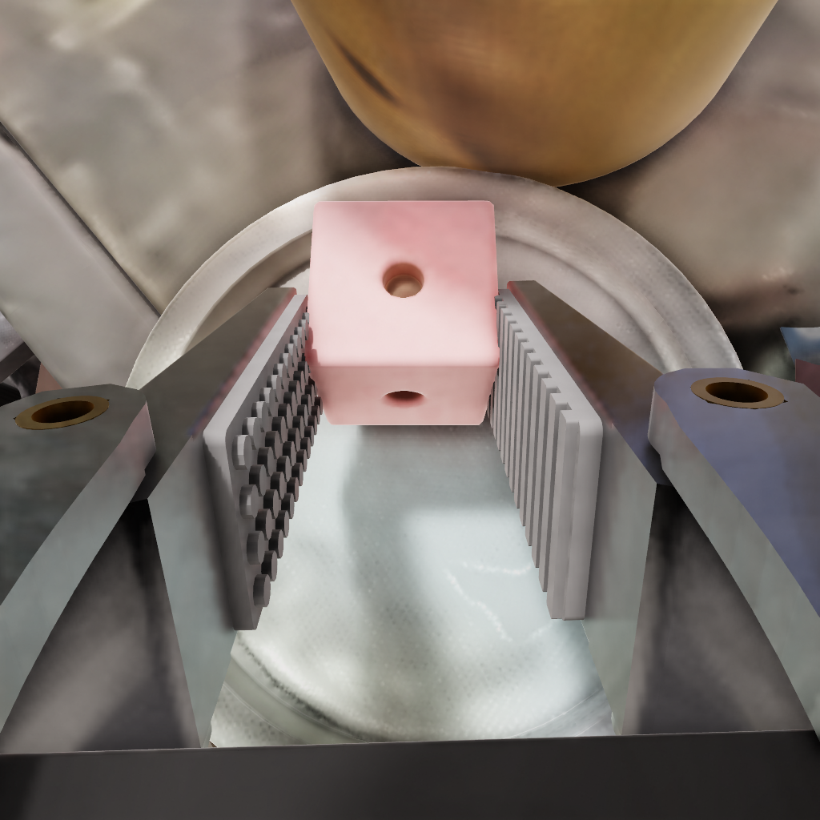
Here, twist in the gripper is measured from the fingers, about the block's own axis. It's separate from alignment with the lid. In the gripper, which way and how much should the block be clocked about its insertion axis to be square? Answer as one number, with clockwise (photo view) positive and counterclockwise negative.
-2°
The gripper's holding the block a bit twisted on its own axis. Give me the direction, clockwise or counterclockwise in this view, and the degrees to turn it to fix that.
Counterclockwise, 2°
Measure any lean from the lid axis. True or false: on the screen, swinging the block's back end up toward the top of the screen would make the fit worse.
True
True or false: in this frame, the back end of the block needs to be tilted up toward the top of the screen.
False
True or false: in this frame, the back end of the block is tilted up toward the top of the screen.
True
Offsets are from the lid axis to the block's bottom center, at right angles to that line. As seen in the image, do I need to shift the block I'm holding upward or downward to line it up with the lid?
downward
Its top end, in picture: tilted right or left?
right
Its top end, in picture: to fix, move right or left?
left
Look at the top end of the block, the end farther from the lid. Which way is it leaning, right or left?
Right
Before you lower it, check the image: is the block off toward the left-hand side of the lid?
Yes
